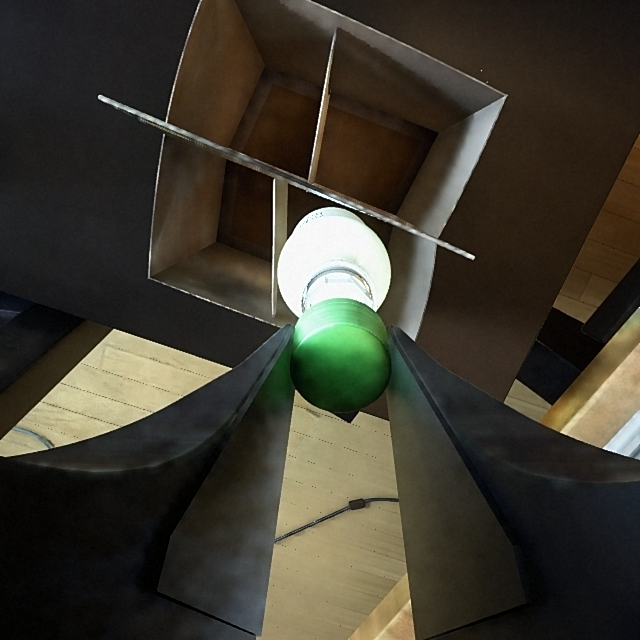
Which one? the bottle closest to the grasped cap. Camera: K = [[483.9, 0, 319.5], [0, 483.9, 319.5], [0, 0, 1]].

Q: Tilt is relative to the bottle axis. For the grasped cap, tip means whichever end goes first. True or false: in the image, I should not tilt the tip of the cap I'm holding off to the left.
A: False

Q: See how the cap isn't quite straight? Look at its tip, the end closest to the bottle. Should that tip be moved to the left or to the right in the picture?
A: Left

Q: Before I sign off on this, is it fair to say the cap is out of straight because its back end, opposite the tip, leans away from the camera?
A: Yes

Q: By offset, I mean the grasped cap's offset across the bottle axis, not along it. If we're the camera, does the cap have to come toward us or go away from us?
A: toward us
